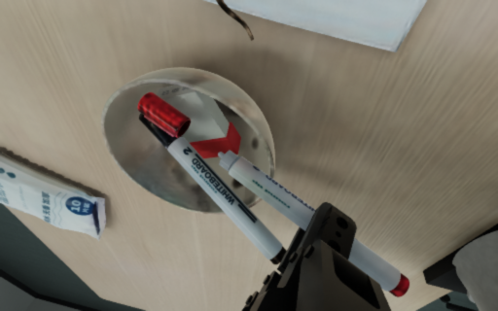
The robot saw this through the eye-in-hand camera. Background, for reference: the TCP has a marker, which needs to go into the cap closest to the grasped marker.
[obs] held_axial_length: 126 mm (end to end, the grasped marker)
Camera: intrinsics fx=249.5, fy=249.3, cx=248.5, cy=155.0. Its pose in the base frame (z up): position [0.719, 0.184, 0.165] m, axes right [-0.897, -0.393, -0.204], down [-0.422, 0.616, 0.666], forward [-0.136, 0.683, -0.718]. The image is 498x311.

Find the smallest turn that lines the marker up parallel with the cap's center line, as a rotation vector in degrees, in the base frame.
[-1, -6, -4]
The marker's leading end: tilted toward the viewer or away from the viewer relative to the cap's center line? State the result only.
away
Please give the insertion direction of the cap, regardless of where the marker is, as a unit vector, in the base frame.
[0.97, 0.00, -0.24]
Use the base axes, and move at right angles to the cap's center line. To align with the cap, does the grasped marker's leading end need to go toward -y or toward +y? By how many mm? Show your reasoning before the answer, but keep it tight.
Move toward the bottom of the picture ≈ -0.3 mm, along [0.17, 0.69, 0.71]
Move away from the viewer ≈ 0.6 mm, along [-0.16, 0.73, -0.67]
y: -0.3 × 0.69 + 0.6 × 0.73 = 0.2 mm
Answer: 0.2 mm +y
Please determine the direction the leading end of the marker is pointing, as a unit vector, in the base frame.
[0.94, 0.08, -0.34]
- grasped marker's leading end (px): [218, 152]
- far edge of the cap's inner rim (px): [186, 130]
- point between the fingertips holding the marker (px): [324, 231]
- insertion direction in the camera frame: [-0.82, -0.57, 0.04]
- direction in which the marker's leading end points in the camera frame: [-0.80, -0.58, 0.17]
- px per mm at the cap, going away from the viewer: 0.5
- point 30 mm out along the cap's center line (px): [223, 155]
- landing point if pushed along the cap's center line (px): [183, 128]
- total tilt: 8°
